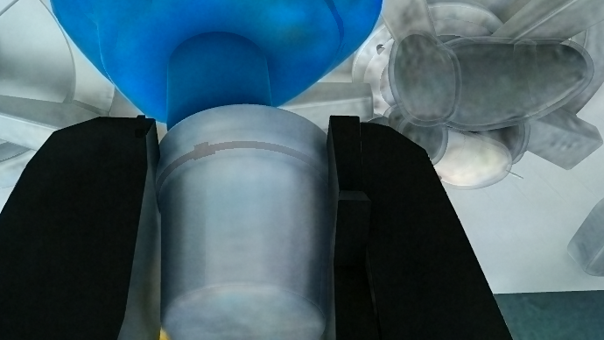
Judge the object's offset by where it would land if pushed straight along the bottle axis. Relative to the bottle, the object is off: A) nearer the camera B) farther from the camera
A

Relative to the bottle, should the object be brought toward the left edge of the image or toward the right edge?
It should be brought toward the left edge.

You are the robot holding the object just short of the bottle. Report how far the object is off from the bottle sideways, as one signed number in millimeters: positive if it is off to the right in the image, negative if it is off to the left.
+3.5 mm

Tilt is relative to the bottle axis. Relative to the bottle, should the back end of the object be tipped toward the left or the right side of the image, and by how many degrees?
Toward the right side, 4 degrees
